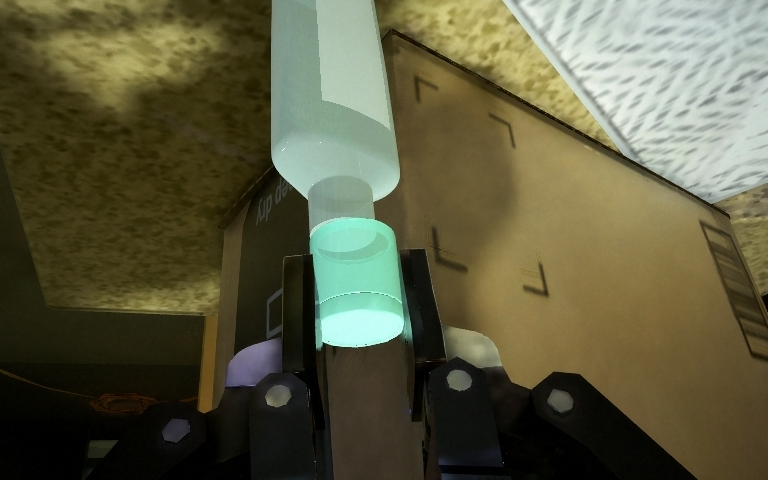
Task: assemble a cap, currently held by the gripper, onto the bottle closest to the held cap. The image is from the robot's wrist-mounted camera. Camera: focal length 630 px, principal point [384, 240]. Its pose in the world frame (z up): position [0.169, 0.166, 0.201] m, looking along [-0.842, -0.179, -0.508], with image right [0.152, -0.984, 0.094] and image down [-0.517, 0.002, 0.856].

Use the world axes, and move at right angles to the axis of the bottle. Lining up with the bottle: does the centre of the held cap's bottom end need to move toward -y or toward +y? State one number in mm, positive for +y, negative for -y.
2.4

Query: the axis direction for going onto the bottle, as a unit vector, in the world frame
[0.00, 0.00, -1.00]

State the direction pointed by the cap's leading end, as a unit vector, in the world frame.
[0.00, 0.00, -1.00]

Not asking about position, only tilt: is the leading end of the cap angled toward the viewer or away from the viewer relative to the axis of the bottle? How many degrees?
away, 0.3 degrees

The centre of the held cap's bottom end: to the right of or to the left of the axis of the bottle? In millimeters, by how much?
right, 2.3 mm

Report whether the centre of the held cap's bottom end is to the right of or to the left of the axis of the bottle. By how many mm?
right, 2.3 mm

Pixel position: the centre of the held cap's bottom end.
[352, 240]

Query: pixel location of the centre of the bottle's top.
[343, 235]

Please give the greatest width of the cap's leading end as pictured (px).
85 px

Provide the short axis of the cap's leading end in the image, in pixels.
44 px

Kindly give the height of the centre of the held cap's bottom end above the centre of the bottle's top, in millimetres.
1.5 mm

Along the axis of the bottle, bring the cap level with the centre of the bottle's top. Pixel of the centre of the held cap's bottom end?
[352, 235]

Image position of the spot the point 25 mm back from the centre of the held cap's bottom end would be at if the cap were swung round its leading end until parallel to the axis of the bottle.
[359, 328]

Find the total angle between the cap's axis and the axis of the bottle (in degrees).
0.3 degrees
